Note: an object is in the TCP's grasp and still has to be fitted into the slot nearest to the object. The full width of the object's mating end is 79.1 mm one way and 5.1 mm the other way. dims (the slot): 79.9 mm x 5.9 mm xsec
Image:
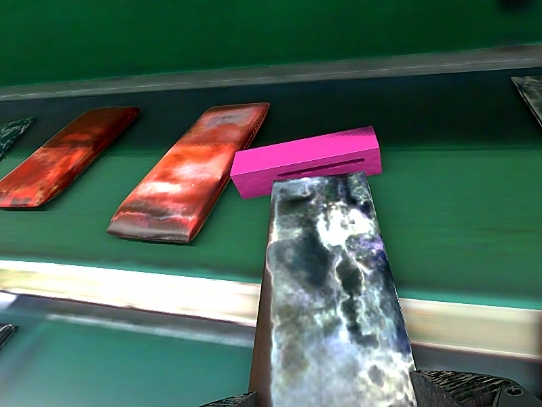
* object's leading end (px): (319, 176)
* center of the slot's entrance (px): (320, 168)
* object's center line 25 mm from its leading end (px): (320, 196)
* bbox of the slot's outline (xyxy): [277, 158, 364, 177]
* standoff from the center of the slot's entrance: 11.6 mm
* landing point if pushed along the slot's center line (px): (318, 166)
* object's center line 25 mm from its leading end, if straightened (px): (320, 197)
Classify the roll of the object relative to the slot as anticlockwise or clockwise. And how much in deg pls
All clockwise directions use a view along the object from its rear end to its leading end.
7° clockwise
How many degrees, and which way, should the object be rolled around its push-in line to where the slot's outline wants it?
7° counterclockwise.
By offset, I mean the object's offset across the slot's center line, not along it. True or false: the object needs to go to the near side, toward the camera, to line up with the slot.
False
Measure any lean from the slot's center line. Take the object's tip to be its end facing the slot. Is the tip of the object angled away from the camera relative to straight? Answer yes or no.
yes
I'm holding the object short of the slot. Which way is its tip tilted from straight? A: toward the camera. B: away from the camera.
B
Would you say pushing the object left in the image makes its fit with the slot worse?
Yes
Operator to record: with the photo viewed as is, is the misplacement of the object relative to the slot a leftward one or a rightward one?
Leftward
